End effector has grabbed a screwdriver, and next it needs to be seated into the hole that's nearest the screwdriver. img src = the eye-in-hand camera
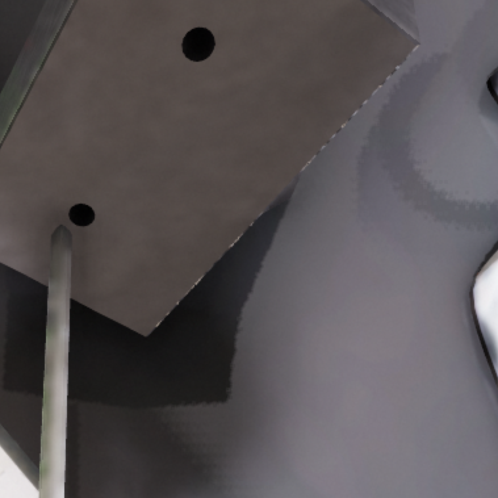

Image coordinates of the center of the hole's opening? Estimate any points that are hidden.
(81, 215)
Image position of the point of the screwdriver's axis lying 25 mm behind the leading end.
(58, 316)
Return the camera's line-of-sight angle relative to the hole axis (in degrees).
37.9
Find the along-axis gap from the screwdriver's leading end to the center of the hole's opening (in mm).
2.9
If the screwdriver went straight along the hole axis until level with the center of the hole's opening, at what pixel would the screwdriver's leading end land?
(63, 221)
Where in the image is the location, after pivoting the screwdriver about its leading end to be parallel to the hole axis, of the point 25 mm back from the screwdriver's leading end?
(47, 314)
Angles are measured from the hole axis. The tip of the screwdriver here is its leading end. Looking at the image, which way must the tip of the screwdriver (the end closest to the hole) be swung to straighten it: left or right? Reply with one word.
right
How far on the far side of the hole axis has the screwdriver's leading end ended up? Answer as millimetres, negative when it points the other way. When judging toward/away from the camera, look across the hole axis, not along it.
+2.5
